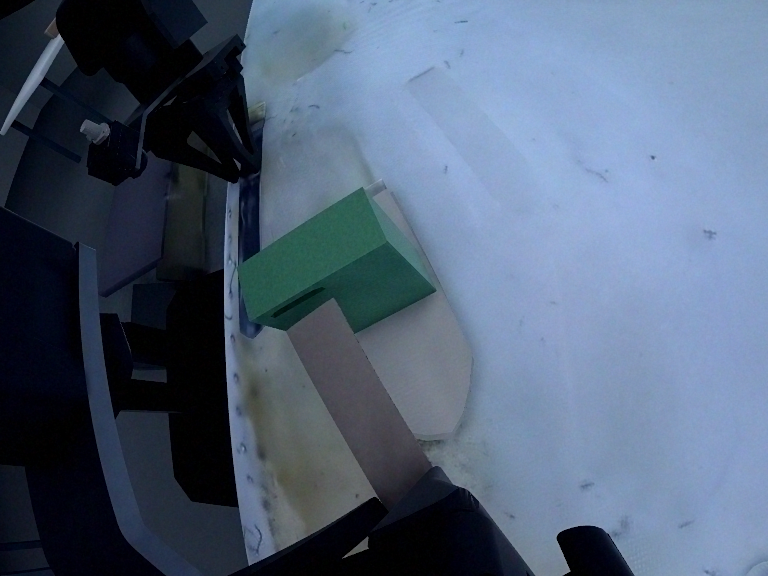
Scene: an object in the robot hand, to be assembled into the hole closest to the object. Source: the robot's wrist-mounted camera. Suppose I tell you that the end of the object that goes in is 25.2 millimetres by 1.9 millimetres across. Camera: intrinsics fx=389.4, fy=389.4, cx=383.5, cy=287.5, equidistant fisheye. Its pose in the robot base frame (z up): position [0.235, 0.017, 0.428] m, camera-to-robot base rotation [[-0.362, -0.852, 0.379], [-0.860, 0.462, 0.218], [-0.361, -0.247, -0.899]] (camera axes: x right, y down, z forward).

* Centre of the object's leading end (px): [309, 314]
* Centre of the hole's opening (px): [296, 302]
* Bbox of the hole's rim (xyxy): [271, 287, 325, 318]
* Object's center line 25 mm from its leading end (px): [338, 369]
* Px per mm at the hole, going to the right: 2.3
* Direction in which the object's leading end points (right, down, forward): [-0.50, -0.81, 0.30]
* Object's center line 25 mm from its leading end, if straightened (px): [328, 372]
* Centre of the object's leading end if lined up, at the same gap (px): [302, 322]
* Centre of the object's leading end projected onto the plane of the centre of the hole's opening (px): [302, 294]

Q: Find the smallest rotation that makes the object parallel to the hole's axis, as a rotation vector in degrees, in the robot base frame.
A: [0, 6, -7]

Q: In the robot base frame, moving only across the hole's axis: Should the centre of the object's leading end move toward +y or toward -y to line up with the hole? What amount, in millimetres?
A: 5.9 mm +y

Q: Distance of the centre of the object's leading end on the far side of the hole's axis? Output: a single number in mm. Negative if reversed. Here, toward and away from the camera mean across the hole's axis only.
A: -6.2

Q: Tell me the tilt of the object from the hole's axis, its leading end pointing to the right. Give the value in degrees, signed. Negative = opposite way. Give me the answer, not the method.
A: -9

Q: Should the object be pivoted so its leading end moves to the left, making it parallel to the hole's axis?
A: No

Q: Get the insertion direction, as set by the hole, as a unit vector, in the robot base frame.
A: [1.00, 0.00, 0.00]

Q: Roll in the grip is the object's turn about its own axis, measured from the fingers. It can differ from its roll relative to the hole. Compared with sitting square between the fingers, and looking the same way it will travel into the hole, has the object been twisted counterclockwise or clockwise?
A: counterclockwise

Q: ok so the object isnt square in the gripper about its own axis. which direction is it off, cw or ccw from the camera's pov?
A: ccw

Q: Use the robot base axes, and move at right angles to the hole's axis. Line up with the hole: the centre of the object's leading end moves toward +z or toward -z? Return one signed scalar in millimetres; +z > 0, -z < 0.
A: -3.9

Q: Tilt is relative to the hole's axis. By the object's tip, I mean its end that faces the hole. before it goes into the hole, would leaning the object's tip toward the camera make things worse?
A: yes

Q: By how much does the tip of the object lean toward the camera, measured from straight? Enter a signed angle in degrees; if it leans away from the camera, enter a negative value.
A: 2°
